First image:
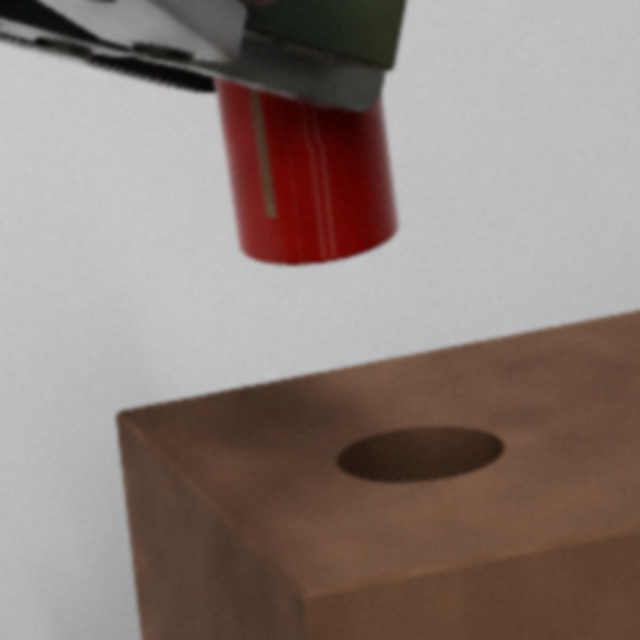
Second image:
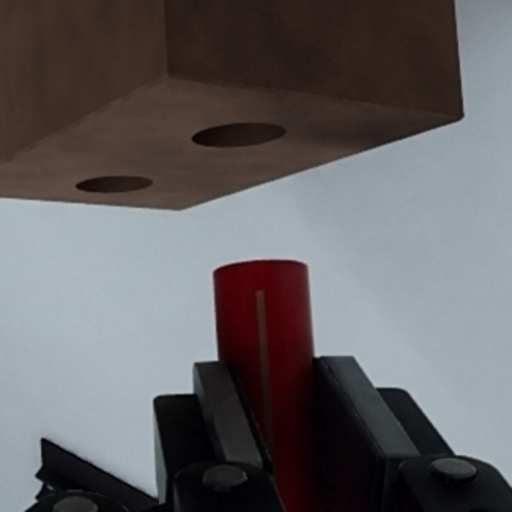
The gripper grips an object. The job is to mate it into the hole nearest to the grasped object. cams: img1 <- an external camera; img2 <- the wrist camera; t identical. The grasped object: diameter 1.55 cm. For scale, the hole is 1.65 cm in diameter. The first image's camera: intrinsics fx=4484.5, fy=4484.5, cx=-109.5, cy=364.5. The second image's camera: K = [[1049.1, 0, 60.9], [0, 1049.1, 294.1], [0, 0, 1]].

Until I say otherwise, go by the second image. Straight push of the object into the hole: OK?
No. Tilt the object's rear end 3° away from the camera, pivoting on its leading end. Shift the object 2.3 mm left and 10.5 mm away from the camera. Then guide it straight in.
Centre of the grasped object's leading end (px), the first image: [319, 238]
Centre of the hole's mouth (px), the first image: [419, 454]
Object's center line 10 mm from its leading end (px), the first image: [305, 139]
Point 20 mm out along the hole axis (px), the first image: [401, 260]
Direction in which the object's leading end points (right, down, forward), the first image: [0.17, 0.93, 0.33]
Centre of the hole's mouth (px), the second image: [238, 135]
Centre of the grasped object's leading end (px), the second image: [259, 268]
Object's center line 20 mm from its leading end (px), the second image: [268, 390]
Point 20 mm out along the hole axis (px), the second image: [245, 247]
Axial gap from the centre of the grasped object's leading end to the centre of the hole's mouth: 25.2 mm
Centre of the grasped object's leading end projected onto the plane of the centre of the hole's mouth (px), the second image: [250, 118]
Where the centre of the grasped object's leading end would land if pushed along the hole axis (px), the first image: [344, 486]
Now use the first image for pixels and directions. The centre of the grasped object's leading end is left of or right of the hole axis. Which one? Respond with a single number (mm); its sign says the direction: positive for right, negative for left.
-7.6
